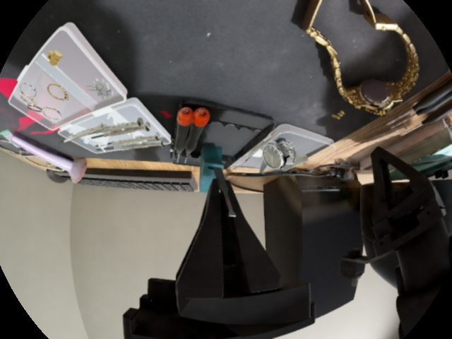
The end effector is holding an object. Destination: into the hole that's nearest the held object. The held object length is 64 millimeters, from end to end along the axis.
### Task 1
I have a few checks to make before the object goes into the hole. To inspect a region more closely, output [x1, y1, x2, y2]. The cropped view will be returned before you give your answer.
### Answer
[150, 120, 250, 220]
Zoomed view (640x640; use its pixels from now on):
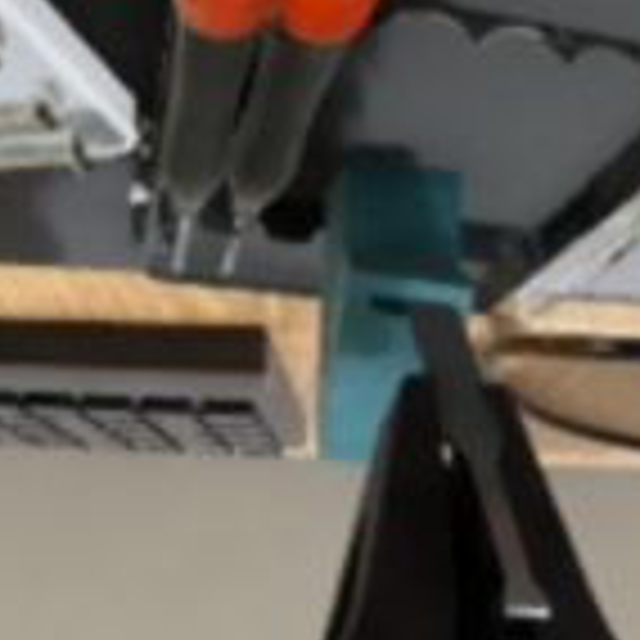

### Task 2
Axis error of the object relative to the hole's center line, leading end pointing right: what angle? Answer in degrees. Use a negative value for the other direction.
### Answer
3

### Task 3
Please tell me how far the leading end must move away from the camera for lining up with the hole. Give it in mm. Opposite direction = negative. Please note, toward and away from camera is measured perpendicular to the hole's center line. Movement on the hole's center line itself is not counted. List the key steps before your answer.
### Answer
Leading end at (431, 305), hole at (397, 307)
Gap along the axis ≈ 14.9 mm
Pushed straight in, it lands at (418, 276)
Its miss has a component of 21.8 px towards the camera
Scale that way ≈ 6.58 px/mm
Offset = 21.8 / 6.58 = 3.3 mm
Final answer: 3.3

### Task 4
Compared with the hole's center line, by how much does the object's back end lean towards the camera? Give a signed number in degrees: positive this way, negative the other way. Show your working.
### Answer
Leading end at (431, 305)
50 mm back along its center line: (497, 518)
If it were straight, that would be at (503, 465)
The difference has a component of 48.2 px away from the camera
At about 9.73 px/mm, that's 48.2 / 9.73 = 5.0 mm
Its back end leans asin(5.0 / 50) = 6° that way, so its leading end points towards the camera
Final answer: -6

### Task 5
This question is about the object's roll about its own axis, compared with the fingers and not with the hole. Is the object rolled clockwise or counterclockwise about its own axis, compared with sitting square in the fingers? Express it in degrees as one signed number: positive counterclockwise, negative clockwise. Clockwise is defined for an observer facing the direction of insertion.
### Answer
0
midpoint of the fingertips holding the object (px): (444, 400)
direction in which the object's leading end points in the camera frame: [-0.17, -0.40, 0.90]
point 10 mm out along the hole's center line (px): (404, 328)
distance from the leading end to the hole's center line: 5.6 mm
